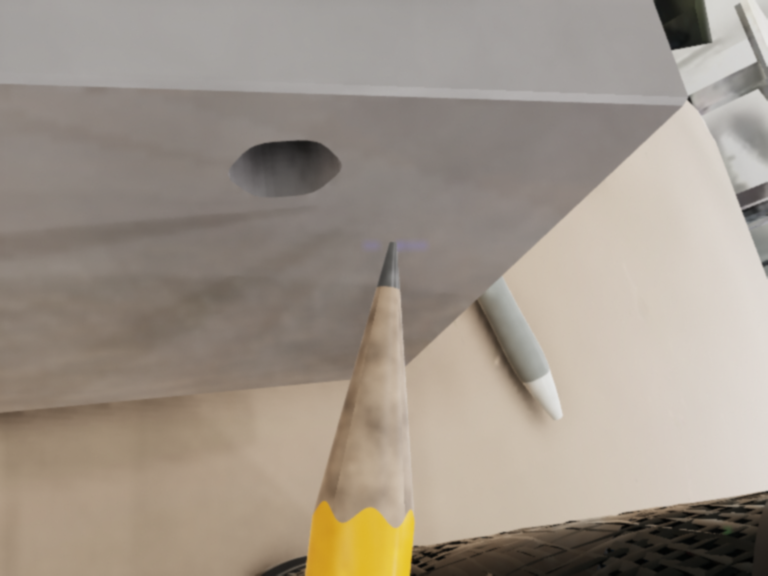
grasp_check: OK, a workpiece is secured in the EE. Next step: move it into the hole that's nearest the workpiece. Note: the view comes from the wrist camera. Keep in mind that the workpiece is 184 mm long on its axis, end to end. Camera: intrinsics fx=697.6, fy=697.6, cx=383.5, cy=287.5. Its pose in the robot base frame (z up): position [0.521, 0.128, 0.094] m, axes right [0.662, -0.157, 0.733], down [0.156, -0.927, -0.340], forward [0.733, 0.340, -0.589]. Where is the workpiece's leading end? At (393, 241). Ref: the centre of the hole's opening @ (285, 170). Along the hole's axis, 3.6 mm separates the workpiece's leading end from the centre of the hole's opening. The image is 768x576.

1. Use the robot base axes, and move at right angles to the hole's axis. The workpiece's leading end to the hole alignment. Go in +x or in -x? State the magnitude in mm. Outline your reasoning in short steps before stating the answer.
Move right ≈ -7.0 mm, along [0.66, 0.00, 0.75]
Move away from the camera ≈ -6.7 mm, along [0.75, 0.00, -0.66]
x: -7.0 × 0.66 + -6.7 × 0.75 = -9.6 mm
Answer: -x, 9.6 mm

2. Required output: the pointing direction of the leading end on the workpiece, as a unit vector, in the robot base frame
[0.09, 0.96, 0.27]

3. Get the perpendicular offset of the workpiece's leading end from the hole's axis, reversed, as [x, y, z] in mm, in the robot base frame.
[-9.7, 0.0, -0.8]

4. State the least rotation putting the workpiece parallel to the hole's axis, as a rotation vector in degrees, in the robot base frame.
[-16, 0, 5]

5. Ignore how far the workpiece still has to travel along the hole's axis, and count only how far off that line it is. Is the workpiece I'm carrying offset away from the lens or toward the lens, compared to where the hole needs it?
It's offset away from the lens.

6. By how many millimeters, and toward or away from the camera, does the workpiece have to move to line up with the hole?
6.7 mm toward the camera.

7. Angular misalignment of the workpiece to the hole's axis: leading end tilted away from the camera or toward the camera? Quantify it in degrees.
Toward, 6 degrees

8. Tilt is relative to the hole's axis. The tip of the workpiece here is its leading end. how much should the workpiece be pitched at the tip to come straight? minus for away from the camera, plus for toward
-6°

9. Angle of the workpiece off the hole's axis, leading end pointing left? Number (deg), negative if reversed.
-15

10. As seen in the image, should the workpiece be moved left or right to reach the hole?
Left

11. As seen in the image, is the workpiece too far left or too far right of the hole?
Too far right

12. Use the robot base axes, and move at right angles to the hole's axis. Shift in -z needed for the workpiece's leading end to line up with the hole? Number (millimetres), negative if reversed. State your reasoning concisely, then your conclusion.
Move right ≈ -7.0 mm, along [0.66, 0.00, 0.75]
Move away from the camera ≈ -6.7 mm, along [0.75, 0.00, -0.66]
z: -7.0 × 0.75 + -6.7 × -0.66 = -0.8 mm
Answer: 0.8
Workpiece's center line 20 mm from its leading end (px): (364, 511)
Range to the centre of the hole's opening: 5.0 cm
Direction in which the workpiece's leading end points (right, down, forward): [0.10, -0.97, 0.23]
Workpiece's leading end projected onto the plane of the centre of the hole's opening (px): (385, 200)
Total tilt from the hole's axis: 16 degrees
